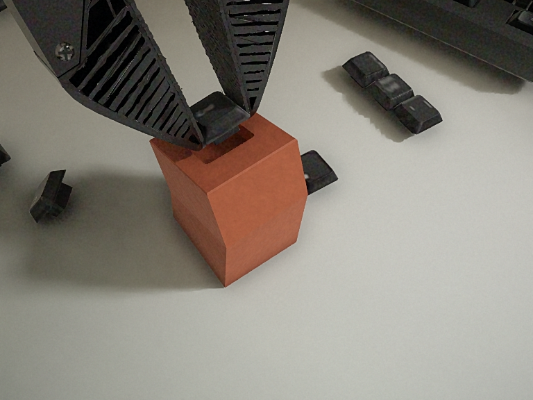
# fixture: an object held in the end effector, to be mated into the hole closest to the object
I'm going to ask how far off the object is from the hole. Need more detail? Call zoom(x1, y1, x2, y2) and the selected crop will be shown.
zoom(140, 60, 290, 210)
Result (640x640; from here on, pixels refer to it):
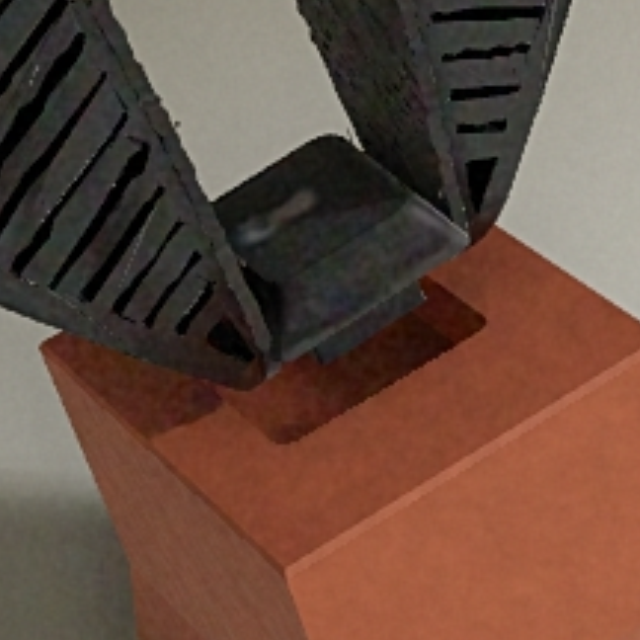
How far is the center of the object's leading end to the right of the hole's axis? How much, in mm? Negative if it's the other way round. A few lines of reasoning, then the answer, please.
Leading end at (344,305), hole at (322,332)
Gap along the axis ≈ 1.4 mm
Pushed straight in, it lands at (348,319)
Its miss has a component of 28.7 px right
Scale that way ≈ 12.58 px/mm
Offset = 28.7 / 12.58 = 2.3 mm
So: 2.3
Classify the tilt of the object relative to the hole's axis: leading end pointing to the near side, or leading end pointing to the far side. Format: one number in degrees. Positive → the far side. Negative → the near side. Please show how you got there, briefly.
Leading end at (344,305)
10 mm back along its center line: (302,208)
If it were straight, that would be at (312,201)
The difference has a component of 3.2 px to the near side
At about 7.1 px/mm, that's 3.2 / 7.1 = 0.5 mm
Its tail end leans asin(0.5 / 10) = 3° that way, so its leading end points to the far side
So: 3
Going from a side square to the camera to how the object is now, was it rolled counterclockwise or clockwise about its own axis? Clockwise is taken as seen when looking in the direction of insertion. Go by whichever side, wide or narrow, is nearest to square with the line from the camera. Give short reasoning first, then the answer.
Across its leading end, its midline runs from (292,339) to (395,272)
Square to the camera, that would run from (286,330) to (402,281)
So it's rolled about 16° counterclockwise
So: counterclockwise
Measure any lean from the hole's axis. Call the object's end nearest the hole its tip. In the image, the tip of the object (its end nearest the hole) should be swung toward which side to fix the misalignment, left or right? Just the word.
left
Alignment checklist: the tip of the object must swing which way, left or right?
left
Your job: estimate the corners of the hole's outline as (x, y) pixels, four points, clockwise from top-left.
(157,341), (359,226), (494,322), (281,450)
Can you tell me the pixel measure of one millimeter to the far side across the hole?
7.3
